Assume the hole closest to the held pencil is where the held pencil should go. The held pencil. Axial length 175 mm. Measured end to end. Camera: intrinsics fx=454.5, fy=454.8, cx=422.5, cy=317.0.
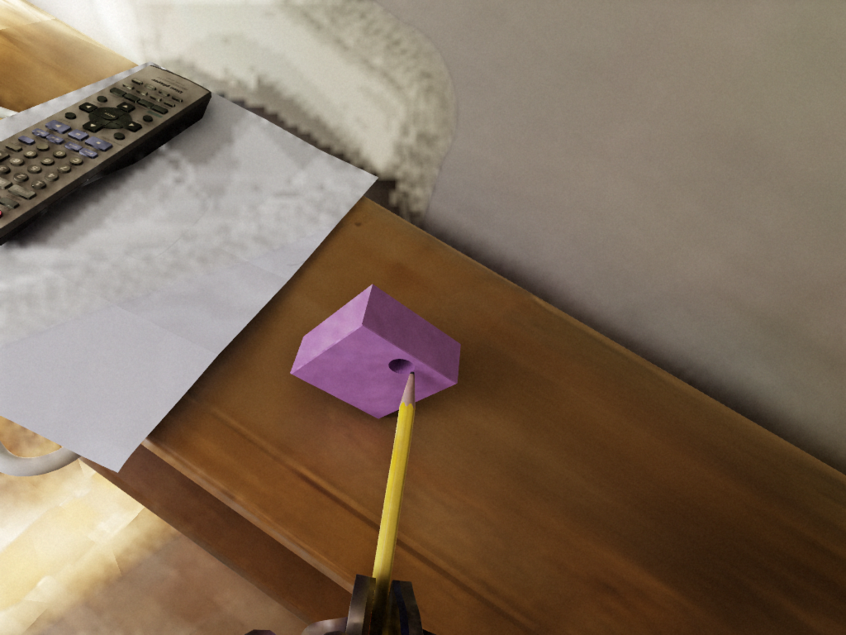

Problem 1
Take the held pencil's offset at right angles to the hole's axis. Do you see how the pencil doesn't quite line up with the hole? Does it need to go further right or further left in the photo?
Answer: It needs to go further left.

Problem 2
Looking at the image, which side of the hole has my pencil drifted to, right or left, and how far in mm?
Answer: Right, 5 mm

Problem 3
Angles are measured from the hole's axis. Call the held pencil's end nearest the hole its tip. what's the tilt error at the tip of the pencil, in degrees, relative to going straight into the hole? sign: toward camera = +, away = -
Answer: +13°

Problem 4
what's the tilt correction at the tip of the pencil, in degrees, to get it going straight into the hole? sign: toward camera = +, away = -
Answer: -13°

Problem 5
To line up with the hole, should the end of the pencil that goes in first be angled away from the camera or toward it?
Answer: away
